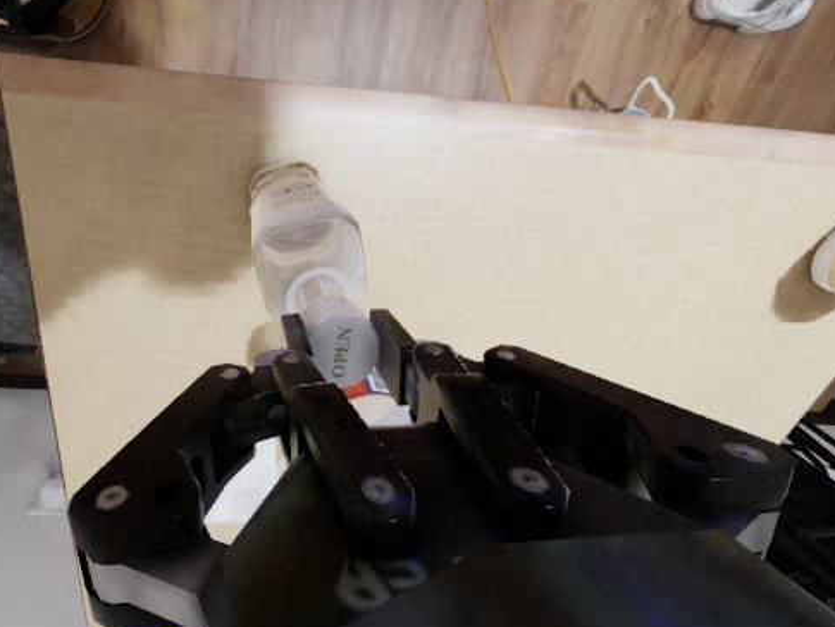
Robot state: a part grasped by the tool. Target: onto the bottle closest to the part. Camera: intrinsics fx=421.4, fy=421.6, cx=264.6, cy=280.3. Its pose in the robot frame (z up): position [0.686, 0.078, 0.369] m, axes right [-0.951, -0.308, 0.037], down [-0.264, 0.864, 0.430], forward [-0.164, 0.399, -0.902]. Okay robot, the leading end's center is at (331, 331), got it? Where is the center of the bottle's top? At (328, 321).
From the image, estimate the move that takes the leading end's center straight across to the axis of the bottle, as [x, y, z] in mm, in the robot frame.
[1.7, -2.1, 0.0]
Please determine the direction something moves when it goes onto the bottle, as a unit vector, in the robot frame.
[0.00, 0.00, -1.00]
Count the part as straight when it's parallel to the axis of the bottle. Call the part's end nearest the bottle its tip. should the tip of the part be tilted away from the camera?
no
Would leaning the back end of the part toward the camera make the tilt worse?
Yes
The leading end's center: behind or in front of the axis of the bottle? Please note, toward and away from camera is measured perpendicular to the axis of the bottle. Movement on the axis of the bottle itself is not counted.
Behind
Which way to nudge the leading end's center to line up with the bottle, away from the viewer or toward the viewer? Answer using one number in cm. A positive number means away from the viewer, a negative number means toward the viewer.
-0.3
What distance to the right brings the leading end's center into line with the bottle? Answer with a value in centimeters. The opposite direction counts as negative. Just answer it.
0.0
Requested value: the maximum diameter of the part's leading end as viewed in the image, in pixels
74 px
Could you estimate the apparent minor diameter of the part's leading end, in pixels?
68 px
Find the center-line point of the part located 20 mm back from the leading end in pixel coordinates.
(341, 351)
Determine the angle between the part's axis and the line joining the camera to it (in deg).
24°
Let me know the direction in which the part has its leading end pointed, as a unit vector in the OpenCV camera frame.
[-0.03, -0.24, 0.97]
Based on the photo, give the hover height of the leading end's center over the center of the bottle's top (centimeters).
0.4 cm
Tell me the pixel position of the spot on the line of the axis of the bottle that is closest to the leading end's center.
(329, 326)
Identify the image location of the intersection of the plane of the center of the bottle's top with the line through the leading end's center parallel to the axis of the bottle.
(329, 326)
